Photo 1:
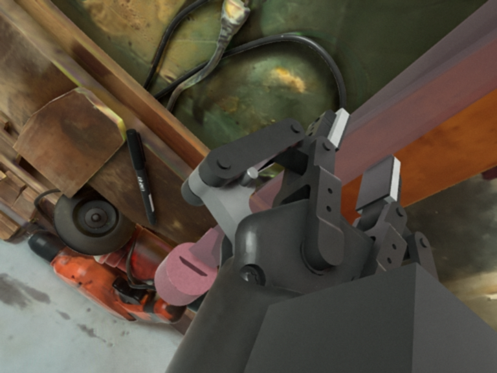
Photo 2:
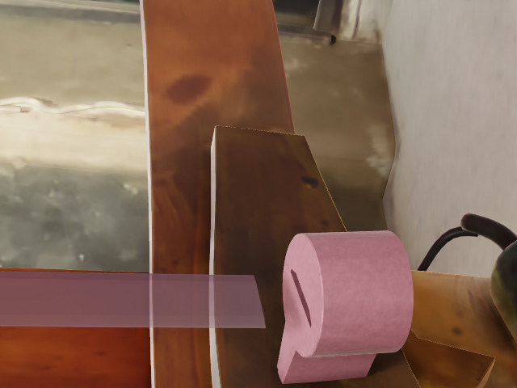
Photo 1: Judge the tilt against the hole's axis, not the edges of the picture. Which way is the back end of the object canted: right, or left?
It's canted right.
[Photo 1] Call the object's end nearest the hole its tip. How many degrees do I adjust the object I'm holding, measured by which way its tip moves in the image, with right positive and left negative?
3°
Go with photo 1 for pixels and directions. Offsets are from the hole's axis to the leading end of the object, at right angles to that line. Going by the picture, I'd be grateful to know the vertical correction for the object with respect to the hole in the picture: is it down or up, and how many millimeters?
Down, 1.8 mm
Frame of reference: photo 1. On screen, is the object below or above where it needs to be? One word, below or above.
above
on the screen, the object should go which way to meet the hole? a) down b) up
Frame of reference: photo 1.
a
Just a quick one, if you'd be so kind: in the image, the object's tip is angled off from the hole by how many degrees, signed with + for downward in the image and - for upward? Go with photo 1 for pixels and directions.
-2°
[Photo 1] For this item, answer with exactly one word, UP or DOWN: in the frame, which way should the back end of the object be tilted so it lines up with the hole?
UP
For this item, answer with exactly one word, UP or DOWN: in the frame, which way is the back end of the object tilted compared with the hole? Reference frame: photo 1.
DOWN
